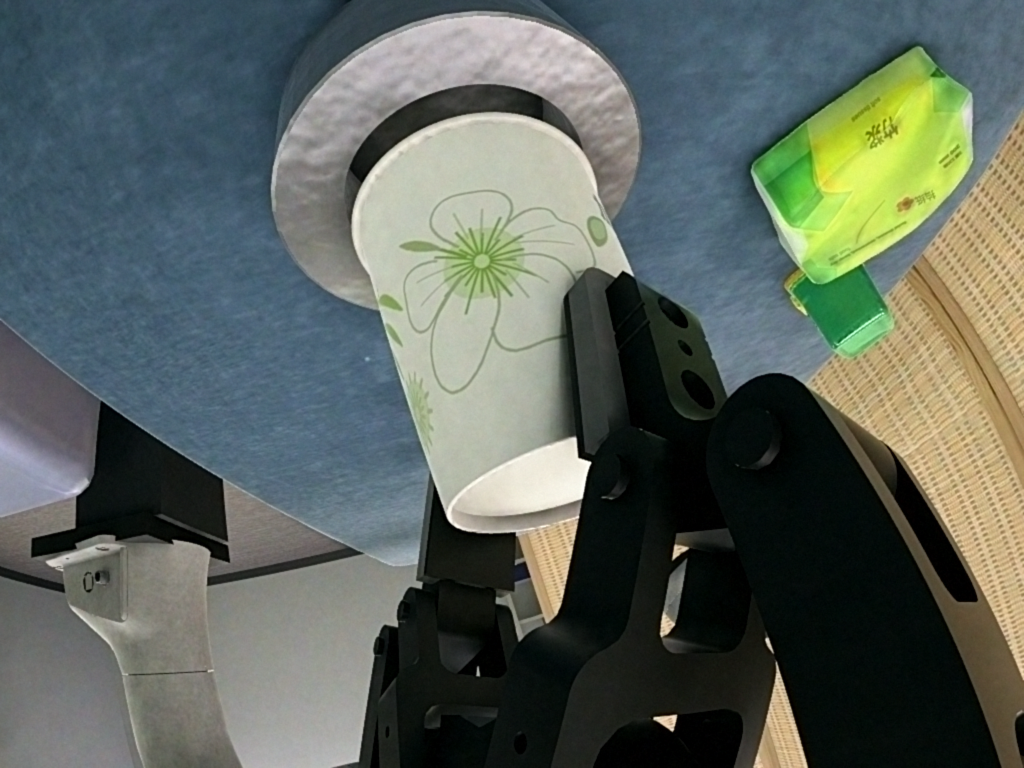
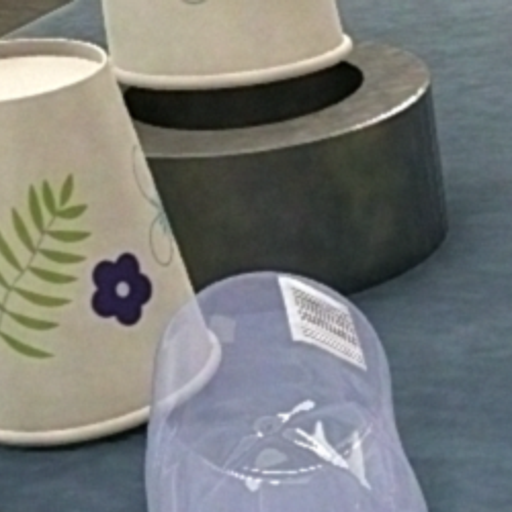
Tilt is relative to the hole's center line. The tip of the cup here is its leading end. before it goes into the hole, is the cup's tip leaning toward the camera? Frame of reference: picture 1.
no
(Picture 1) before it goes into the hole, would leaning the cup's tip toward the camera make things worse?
no
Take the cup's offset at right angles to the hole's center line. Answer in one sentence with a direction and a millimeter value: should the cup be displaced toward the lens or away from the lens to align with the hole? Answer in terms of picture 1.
It should be displaced 4.0 mm toward the lens.
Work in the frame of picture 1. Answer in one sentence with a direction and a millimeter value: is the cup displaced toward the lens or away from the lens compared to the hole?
It is displaced 4.0 mm away from the lens.
